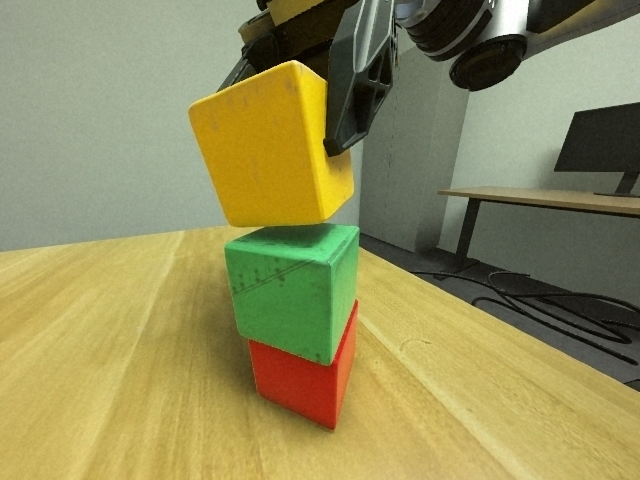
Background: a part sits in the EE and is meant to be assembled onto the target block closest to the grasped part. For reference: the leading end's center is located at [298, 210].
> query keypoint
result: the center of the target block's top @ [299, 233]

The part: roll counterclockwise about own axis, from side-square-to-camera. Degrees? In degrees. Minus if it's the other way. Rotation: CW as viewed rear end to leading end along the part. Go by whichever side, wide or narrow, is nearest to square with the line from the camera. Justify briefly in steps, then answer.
Across its leading end, its midline runs from [260, 213] to [344, 206]
Square to the camera, that would run from [250, 220] to [344, 200]
So it's rolled about 31° clockwise
=> -31
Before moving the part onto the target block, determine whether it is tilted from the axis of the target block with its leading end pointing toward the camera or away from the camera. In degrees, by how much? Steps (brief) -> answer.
If it were straight, the part would be seen about 79° from end-on
It's seen about 77° from end-on
Its rear end leans 79 - 77 = 2° toward the camera, so its leading end points away from the camera
=> 2° away
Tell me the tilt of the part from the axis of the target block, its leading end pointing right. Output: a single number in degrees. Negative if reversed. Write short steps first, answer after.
Leading end at [298, 210]
30 mm back along its center line: [280, 130]
If it were straight, that would be at [294, 130]
The difference has a component of 14.3 px left
At about 2.75 px/mm, that's 14.3 / 2.75 = 5.2 mm
Its rear end leans asin(5.2 / 30) = 10° that way, so its leading end points right
=> 10
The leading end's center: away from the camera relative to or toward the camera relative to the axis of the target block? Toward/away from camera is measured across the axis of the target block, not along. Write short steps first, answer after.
Leading end at [298, 210], target block at [299, 233]
Gap along the axis ≈ 7.5 mm
Pushed straight on, it lands at [298, 227]
Its miss has a component of 6.0 px away from the camera
Scale that way ≈ 0.7 px/mm
Offset = 6.0 / 0.7 = 8.6 mm
=> Away
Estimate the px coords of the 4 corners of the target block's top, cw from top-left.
[219, 244], [282, 218], [360, 225], [332, 262]
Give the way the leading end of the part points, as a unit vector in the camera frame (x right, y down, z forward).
[0.18, 0.91, 0.38]
